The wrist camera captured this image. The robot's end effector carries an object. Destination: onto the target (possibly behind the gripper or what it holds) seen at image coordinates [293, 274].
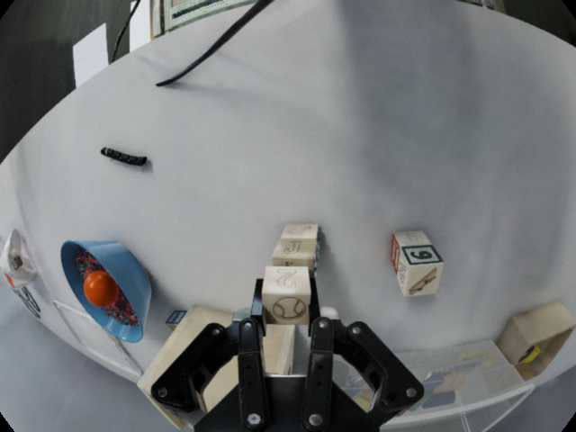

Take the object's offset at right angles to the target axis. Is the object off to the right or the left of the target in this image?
The left
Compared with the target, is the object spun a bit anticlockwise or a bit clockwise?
clockwise
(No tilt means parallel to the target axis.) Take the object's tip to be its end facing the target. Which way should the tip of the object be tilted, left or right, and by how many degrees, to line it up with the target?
Right, 9.6 degrees
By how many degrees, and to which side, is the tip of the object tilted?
9.6° to the left
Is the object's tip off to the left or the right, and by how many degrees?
The left, 9.6°
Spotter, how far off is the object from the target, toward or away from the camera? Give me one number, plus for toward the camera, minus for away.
-5.1 mm
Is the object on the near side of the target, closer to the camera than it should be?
No
